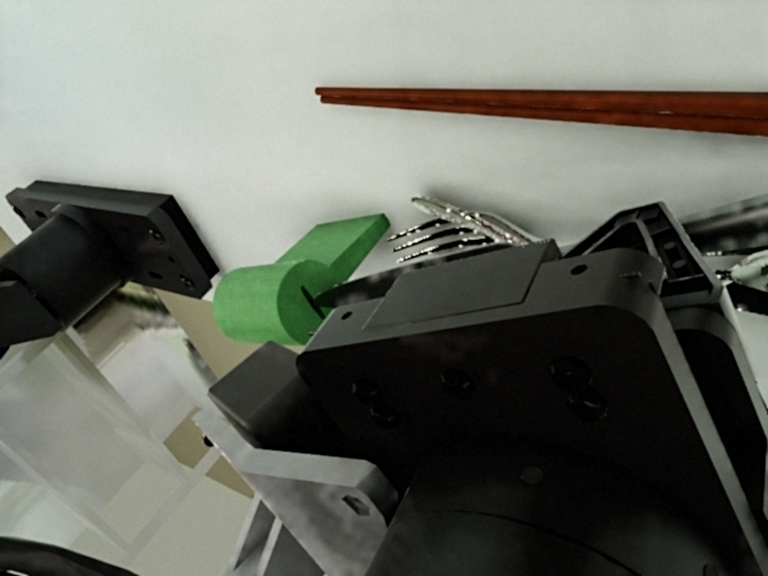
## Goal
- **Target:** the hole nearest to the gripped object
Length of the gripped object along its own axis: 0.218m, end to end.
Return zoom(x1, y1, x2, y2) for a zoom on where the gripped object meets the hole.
zoom(270, 230, 410, 370)
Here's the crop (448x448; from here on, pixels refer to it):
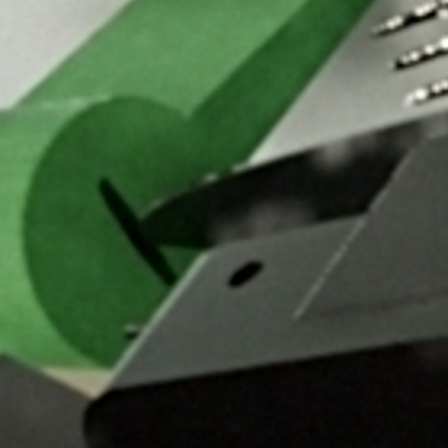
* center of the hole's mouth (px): (136, 233)
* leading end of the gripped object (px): (138, 235)
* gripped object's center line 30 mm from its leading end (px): (306, 201)
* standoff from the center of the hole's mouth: 3 mm
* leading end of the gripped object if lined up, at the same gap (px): (150, 233)
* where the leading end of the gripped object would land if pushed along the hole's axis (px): (125, 235)
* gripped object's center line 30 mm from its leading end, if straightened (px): (291, 230)
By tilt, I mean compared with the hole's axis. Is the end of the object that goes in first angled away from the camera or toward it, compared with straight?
toward
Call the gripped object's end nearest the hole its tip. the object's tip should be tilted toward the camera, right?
no
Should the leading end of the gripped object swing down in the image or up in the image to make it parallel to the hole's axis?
up
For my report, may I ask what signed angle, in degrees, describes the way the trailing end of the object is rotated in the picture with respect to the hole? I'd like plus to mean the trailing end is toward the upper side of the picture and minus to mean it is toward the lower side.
+7°
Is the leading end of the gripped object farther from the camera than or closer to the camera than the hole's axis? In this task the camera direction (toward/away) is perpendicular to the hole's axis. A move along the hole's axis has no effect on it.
closer
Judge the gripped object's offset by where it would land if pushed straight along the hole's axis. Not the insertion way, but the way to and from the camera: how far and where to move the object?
2 mm farther from the camera
